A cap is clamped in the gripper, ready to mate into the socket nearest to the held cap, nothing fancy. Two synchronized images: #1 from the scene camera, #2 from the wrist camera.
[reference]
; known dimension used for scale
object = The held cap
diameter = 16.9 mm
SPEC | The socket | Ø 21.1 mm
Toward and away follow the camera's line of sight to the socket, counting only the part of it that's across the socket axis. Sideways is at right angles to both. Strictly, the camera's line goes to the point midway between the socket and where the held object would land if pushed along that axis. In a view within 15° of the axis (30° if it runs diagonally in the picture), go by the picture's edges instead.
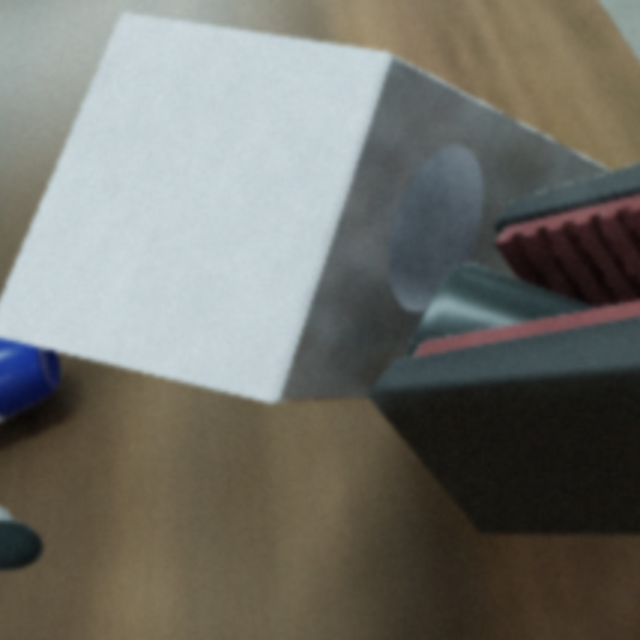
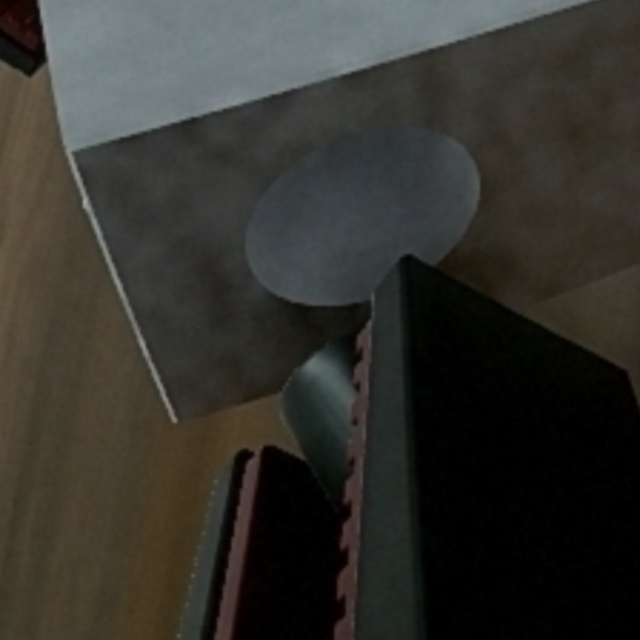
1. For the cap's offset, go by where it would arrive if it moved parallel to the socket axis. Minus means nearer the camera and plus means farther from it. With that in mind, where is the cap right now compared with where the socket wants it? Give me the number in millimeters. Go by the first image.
-3 mm

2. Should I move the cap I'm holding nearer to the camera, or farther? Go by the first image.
I should move it farther.

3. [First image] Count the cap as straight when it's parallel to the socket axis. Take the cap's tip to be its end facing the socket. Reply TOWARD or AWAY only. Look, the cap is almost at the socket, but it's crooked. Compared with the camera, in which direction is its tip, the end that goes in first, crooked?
TOWARD

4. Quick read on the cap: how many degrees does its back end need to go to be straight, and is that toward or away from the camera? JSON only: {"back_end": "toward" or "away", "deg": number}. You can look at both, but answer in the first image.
{"back_end": "toward", "deg": 7.2}

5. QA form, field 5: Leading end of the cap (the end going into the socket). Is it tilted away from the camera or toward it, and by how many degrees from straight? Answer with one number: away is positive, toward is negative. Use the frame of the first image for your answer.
-7.2°

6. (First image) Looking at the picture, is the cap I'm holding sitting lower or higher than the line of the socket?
lower

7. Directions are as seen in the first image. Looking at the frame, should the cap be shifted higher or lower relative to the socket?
Higher

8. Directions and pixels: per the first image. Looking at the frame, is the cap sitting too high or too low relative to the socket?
Too low

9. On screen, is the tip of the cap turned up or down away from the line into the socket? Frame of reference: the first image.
up

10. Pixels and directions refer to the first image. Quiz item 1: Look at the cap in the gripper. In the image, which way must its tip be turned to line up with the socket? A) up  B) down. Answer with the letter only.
B

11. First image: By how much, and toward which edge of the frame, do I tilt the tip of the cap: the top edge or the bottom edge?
6.2° toward the bottom edge
